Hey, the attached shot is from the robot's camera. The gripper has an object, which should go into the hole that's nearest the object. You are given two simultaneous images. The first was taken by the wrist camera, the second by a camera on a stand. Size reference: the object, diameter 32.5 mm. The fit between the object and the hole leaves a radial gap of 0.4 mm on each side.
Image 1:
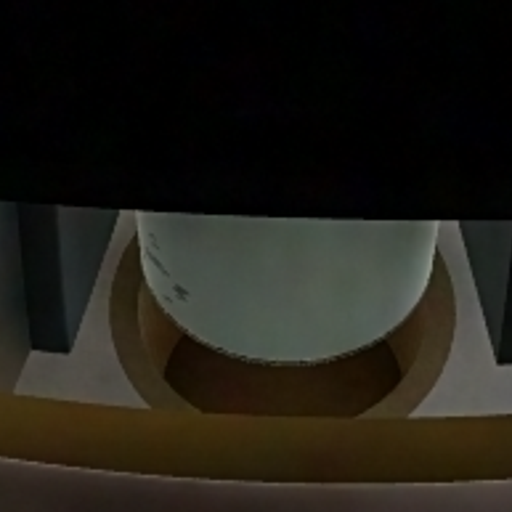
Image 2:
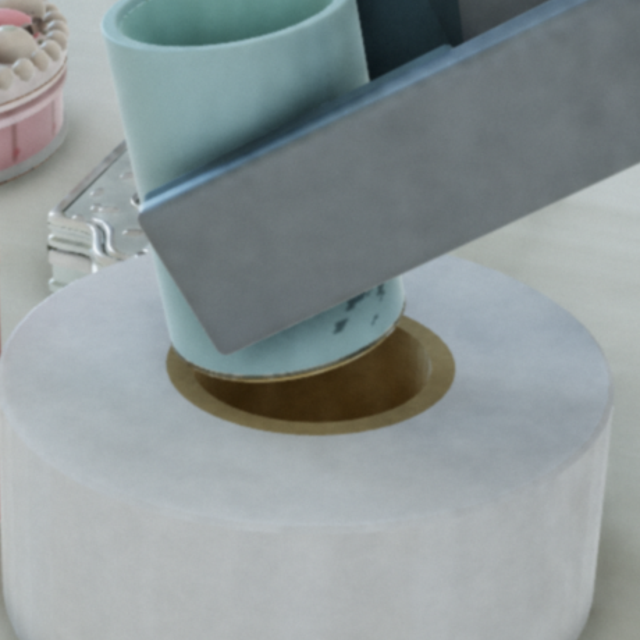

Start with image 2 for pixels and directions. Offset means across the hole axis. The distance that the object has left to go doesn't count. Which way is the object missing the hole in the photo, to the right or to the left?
It's missing it to the left.
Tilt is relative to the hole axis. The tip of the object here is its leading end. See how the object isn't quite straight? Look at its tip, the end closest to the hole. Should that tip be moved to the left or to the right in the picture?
Left
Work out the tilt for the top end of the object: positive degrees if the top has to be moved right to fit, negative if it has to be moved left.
+11°
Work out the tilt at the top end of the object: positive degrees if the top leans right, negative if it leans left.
-11°
